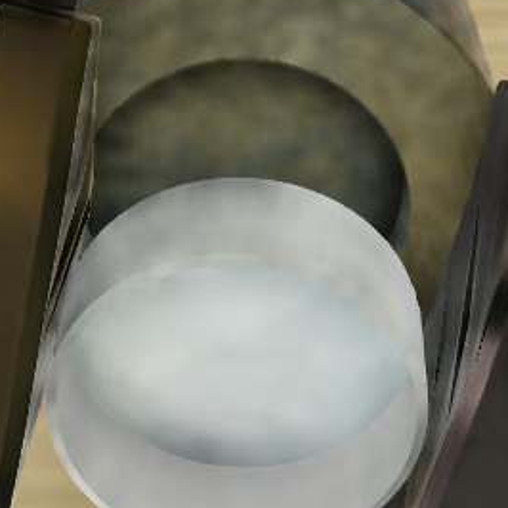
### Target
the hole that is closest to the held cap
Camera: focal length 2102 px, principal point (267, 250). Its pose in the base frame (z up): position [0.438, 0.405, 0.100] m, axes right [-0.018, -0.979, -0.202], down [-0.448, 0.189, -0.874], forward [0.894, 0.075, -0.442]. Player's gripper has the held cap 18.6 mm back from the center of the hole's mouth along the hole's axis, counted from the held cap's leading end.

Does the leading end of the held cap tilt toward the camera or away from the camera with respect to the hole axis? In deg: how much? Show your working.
If it were straight, the held cap would be seen about 29° from end-on
It's seen about 35° from end-on
Its back end leans 35 - 29 = 6° away from the camera, so its leading end points toward the camera
=> toward, 6°

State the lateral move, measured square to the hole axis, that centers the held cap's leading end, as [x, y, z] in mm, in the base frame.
[0.0, -0.2, 0.2]

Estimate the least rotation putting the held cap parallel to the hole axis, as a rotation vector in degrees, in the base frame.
[0, 6, 4]

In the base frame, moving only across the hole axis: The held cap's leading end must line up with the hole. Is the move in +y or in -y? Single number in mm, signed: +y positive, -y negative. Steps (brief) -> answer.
Move right ≈ 0.1 mm, along [0.00, -0.98, -0.19]
Move away from the camera ≈ -0.2 mm, along [0.00, 0.19, -0.98]
y: 0.1 × -0.98 + -0.2 × 0.19 = -0.1 mm
=> -0.1

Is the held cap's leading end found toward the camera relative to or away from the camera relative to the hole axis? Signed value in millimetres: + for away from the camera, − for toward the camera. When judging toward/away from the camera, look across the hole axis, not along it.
0.2
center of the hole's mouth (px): (241, 215)
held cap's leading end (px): (241, 323)
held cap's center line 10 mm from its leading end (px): (237, 402)
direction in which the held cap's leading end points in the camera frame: [0.02, -0.55, 0.83]
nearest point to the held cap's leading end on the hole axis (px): (243, 320)
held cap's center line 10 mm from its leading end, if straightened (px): (242, 388)
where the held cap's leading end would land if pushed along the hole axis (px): (240, 218)
